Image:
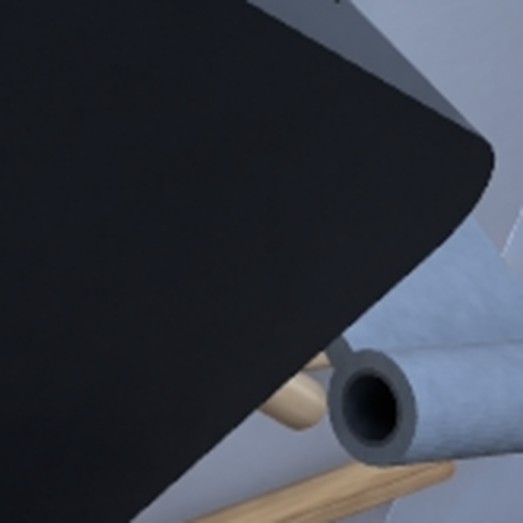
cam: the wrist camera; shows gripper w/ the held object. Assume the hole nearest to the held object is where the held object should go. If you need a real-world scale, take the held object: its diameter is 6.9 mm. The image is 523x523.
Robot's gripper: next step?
Swing the held object's back end 22° down in the image and 13° away from the camera, pivoting on its leading end. Move the held object 1 mm down in the image and 7 mm toward the camera. Then push it straight in.
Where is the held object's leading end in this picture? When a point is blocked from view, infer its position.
x=306, y=407
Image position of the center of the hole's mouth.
x=371, y=408
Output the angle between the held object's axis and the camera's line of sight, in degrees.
39
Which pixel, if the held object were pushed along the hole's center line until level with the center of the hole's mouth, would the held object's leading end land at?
x=330, y=405
